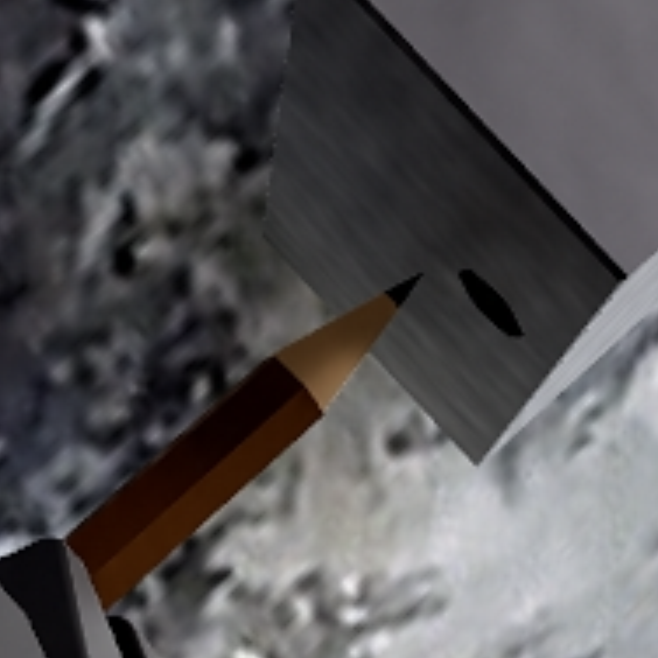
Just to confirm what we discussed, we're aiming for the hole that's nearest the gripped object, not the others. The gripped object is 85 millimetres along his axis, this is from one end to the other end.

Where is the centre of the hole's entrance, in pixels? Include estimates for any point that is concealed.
(490, 304)
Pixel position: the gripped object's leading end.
(424, 271)
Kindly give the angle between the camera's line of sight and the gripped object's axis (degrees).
75
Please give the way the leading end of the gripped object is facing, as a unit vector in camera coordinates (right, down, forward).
[0.73, -0.66, 0.19]
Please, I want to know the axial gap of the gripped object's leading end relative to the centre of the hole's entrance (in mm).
1.7
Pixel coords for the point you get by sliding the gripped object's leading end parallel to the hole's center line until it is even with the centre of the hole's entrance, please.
(438, 258)
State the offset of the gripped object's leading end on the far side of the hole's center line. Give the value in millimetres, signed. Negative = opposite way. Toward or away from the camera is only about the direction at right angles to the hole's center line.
2.8
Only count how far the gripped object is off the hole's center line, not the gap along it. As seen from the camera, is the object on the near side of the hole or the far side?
far
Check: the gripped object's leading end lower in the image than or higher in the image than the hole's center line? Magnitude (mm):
5.8 mm higher
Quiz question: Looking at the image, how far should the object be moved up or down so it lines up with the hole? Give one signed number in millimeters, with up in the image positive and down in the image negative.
-5.8 mm
